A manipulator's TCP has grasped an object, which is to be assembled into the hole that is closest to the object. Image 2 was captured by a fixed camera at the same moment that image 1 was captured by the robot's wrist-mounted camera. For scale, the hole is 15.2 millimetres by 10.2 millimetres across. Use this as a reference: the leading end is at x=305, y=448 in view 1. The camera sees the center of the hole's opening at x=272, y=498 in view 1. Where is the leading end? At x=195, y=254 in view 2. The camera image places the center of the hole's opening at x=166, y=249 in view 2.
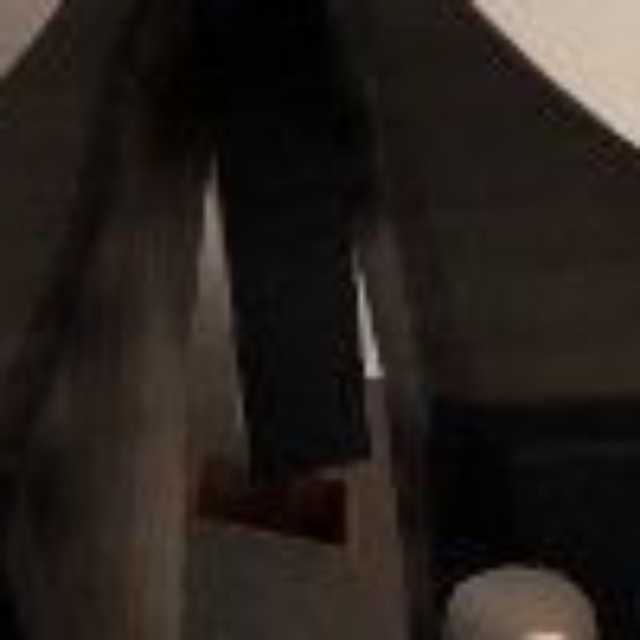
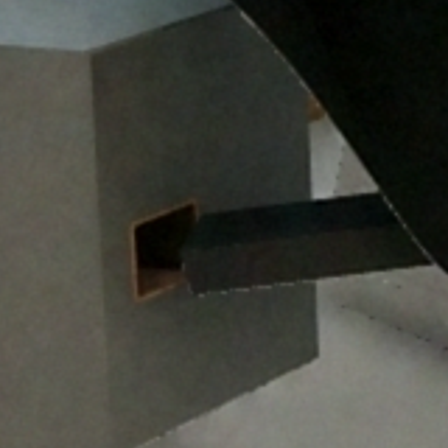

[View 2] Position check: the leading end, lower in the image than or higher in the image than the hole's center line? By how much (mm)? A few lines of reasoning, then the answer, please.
Leading end at x=195, y=254, hole at x=166, y=249
Gap along the axis ≈ 6.2 mm
Pushed straight in, it lands at x=157, y=251
Its miss has a component of 2.0 px toward the bottom of the picture
Scale that way ≈ 7.22 px/mm
Offset = 2.0 / 7.22 = 0.3 mm
So: 0.3 mm lower

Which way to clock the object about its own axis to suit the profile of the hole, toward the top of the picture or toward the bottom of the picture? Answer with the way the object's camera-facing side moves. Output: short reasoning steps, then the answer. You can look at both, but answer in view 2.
Across its leading end, its midline runs from x=189, y=232 to x=202, y=277
Matched to the hole, that would run from x=191, y=230 to x=200, y=279
So it's rolled about 13° toward the bottom of the picture
So: Up

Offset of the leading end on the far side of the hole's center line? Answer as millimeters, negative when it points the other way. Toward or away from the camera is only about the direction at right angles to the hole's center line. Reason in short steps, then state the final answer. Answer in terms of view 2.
View 2: leading end at x=195, y=254, hole at x=166, y=249
View 1: leading end at x=305, y=448, hole at x=272, y=498
Let g be the gap along the axis, d the offset away from view 2's camera, and s the offset downward in view 2
s ≈ 0.3 mm
In view 2 it looks 4.1 mm out along the axis: 0.84 g + 0.54 d = 4.1
In view 1 it looks 2.2 mm across the axis (right is positive): -0.98 d + 0.2 s = 2.2
Solving: g = 6.3 mm, d = -2.2 mm
So: -2.2

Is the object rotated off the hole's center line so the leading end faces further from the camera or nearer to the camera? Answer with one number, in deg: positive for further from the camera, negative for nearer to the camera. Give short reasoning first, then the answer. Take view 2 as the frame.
If it were straight, the object would be seen about 58° from end-on
It's seen about 70° from end-on
Its back end leans 70 - 58 = 12° further from the camera, so its leading end points nearer to the camera
So: -12

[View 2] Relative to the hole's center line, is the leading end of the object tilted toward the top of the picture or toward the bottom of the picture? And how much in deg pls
12° down

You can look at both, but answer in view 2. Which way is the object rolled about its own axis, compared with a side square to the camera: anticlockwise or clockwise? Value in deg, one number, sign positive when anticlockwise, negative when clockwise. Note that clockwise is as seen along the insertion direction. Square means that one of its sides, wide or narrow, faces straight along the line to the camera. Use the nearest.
24
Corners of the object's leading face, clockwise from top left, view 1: x=239, y=435, x=355, y=412, x=373, y=461, x=251, y=486
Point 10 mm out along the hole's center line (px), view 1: x=289, y=406
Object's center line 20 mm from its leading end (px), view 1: x=287, y=272
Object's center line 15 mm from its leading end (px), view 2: x=299, y=241
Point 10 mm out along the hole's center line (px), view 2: x=228, y=256
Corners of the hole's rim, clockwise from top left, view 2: x=134, y=226, x=194, y=202, x=197, y=272, x=137, y=298
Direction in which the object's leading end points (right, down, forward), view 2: [-0.98, 0.13, 0.18]
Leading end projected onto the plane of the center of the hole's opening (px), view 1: x=294, y=505

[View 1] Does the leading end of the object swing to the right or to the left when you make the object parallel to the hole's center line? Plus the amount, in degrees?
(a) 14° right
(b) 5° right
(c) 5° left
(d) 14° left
d

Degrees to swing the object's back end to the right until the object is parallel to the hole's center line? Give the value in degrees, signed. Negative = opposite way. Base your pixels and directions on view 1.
14
